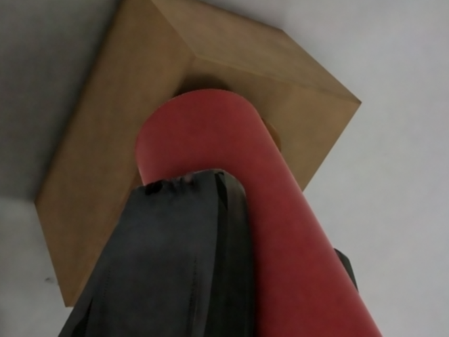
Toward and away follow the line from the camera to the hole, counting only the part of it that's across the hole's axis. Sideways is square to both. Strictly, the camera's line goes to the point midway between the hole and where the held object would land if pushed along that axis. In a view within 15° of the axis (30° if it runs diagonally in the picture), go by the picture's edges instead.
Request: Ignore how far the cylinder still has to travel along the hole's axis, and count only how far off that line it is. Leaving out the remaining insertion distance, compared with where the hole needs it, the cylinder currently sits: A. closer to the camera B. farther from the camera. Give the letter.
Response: A
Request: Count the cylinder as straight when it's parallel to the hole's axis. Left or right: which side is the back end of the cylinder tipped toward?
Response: Left
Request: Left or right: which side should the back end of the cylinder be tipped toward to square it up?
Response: Right
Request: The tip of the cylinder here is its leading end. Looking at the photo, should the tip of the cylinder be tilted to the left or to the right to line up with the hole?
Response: To the left.
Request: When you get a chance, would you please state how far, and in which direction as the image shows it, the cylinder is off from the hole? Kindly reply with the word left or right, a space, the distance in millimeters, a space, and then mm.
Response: left 2.0 mm
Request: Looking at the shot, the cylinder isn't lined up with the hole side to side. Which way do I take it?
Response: Right
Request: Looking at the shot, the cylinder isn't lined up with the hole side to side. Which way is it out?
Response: Left
